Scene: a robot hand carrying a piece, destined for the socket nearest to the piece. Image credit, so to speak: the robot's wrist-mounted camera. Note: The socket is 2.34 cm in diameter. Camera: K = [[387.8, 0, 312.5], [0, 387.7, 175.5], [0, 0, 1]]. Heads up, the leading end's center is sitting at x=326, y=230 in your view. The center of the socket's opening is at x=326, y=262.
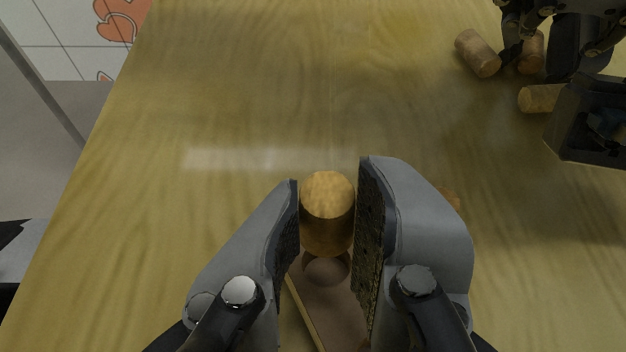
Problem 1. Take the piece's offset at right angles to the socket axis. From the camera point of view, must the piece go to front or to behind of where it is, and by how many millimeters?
To behind, 3.7 mm
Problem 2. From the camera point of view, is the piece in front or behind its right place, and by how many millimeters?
In front, 3.7 mm
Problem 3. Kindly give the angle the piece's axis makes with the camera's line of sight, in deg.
22
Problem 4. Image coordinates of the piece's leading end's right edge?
x=355, y=230
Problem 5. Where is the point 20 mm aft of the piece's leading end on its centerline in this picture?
x=326, y=207
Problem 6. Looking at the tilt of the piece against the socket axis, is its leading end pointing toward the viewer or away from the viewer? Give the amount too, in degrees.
6 degrees away
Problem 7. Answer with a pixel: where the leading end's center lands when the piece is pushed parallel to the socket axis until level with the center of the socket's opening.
x=325, y=269
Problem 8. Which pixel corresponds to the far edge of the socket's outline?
x=326, y=239
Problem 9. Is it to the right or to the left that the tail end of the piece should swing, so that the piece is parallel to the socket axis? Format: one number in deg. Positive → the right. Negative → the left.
0
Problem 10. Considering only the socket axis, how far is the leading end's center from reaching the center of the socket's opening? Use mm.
38.2 mm
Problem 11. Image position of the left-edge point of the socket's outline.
x=301, y=261
